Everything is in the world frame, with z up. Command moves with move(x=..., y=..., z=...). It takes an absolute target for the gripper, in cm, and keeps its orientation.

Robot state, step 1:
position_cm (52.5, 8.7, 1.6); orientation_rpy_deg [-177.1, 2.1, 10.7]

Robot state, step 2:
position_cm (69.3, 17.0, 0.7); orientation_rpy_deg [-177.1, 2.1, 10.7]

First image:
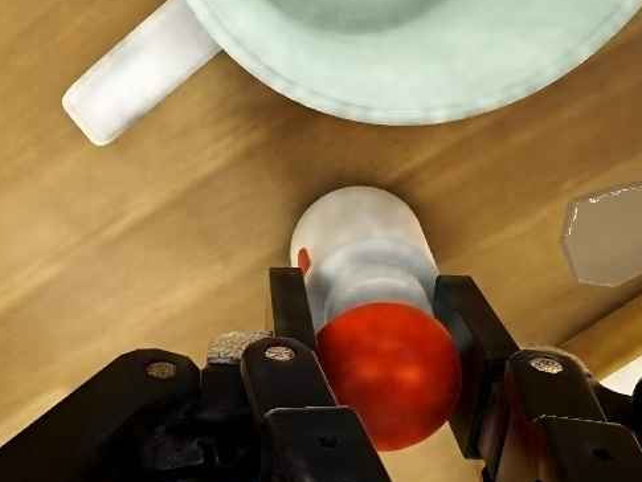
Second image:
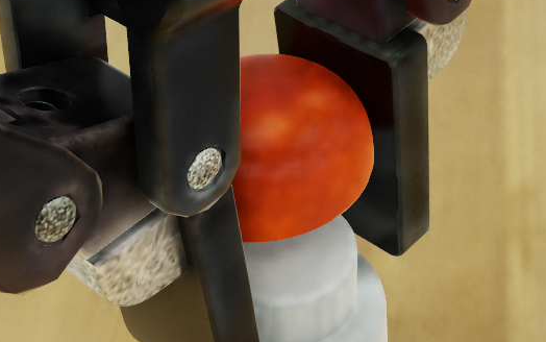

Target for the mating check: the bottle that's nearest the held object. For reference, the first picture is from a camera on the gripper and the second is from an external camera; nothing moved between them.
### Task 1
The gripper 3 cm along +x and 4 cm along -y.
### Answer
move(x=72.3, y=13.0, z=0.7)
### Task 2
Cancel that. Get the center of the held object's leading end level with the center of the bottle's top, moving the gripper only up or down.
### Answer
move(x=69.3, y=17.0, z=-0.5)
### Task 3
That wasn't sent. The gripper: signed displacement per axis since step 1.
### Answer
(16.8, 8.3, -0.9)
